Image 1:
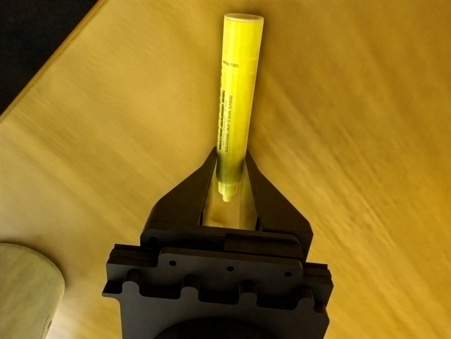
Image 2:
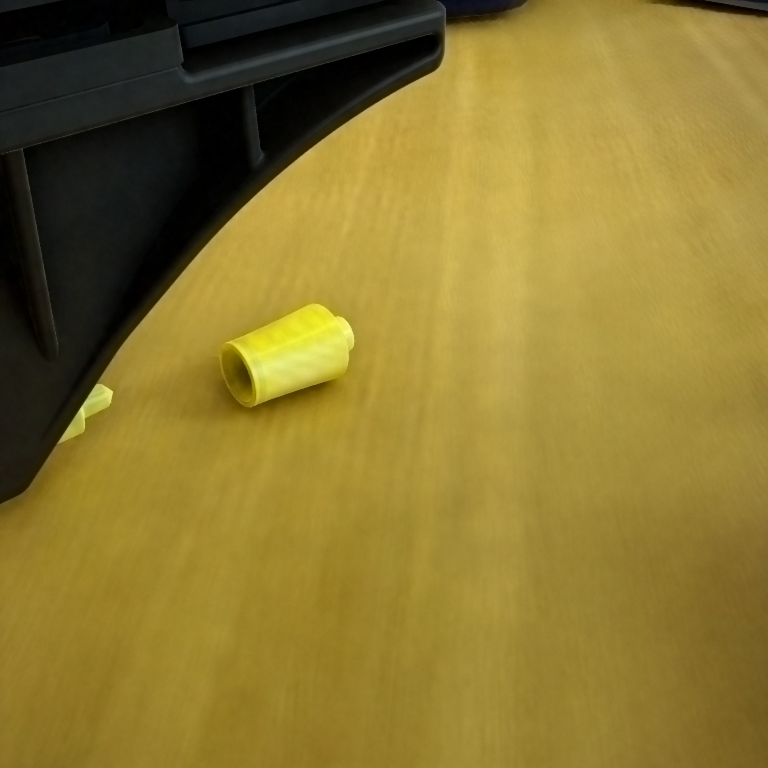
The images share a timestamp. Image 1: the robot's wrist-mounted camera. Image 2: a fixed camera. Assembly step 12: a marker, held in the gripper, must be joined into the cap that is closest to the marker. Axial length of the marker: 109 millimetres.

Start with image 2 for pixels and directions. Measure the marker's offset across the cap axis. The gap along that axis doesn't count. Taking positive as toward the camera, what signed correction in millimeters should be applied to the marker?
+4.7 mm

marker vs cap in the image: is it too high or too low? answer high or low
high

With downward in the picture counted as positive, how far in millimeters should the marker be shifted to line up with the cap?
+6.6 mm
